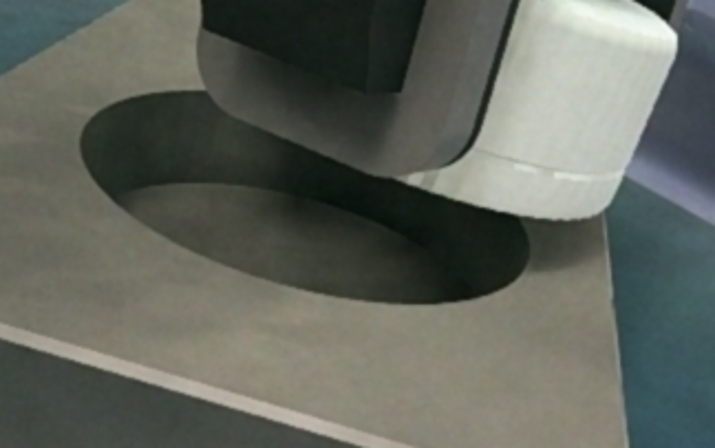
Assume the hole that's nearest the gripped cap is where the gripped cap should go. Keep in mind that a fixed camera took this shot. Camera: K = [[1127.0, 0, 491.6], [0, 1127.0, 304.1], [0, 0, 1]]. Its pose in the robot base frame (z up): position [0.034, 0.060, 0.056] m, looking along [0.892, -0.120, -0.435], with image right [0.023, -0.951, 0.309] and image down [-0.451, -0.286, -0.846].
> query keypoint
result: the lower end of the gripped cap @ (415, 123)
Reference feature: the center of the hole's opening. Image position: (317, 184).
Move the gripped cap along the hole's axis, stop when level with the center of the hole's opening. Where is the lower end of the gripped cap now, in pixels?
(399, 176)

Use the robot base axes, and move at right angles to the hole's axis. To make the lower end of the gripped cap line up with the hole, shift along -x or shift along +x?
-x

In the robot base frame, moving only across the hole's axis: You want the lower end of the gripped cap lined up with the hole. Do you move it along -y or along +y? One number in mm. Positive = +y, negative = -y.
+7

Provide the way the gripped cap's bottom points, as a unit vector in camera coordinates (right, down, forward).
[-0.37, 0.86, 0.35]

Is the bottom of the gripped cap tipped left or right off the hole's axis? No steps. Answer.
Left

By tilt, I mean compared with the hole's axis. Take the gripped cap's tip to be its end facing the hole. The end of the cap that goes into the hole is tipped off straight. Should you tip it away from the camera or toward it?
away

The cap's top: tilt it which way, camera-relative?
Toward the camera.

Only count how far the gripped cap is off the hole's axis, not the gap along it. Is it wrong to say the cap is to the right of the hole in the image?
No

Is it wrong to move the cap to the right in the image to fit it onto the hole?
Yes

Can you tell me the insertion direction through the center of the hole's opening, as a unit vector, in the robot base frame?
[0.00, 0.00, -1.00]

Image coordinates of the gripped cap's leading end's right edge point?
(607, 196)

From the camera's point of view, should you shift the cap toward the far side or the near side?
The near side

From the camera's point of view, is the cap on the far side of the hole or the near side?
The far side

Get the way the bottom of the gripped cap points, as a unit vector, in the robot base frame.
[-0.08, 0.06, -0.99]

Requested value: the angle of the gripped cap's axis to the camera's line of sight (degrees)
76°
